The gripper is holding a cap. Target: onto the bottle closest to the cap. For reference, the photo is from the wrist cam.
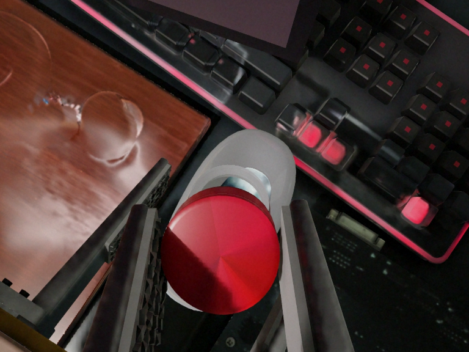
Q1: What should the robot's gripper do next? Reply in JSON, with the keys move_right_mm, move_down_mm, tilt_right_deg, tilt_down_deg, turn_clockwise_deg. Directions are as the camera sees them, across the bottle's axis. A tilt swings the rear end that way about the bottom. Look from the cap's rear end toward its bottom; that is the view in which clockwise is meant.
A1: {"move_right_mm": 1.6, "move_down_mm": -11.2, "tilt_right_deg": 1, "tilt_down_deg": -14, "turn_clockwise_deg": 0}
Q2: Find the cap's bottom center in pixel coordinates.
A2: (223, 240)
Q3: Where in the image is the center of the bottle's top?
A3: (228, 204)
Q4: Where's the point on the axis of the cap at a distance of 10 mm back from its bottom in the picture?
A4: (221, 248)
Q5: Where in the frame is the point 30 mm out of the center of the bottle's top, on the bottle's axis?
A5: (229, 193)
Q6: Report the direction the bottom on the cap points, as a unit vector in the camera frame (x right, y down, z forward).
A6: [0.01, -0.08, 1.00]
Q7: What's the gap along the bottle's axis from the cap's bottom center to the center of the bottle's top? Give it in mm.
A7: Hard to tell from nearly end-on: roughly 6 to 22 mm. A look from the side would settle it.
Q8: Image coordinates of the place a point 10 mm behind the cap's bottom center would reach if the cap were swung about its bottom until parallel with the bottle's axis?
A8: (222, 239)
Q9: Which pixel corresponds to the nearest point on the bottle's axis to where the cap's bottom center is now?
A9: (228, 200)
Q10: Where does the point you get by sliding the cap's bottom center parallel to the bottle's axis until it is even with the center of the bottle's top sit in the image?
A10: (223, 241)
